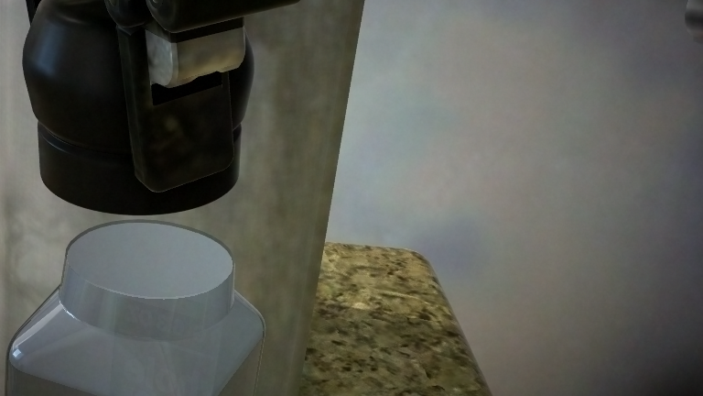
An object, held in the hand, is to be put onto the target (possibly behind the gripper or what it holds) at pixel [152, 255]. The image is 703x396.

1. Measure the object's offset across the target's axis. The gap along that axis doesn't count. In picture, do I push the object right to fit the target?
Yes
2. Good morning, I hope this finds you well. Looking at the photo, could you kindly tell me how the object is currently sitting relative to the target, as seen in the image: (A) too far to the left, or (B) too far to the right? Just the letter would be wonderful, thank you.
A
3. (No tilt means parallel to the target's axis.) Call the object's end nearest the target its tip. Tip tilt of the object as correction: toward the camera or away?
As correction, the tip should be tilted 3° toward the camera.
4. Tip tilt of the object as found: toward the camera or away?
As found, the tip is tilted 3° away from the camera.
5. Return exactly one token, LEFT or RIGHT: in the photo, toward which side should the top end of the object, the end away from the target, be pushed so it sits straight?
RIGHT
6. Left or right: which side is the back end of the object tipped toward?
Left
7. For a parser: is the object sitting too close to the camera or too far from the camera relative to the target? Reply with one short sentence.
It is too far from the camera.
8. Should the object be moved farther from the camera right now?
No
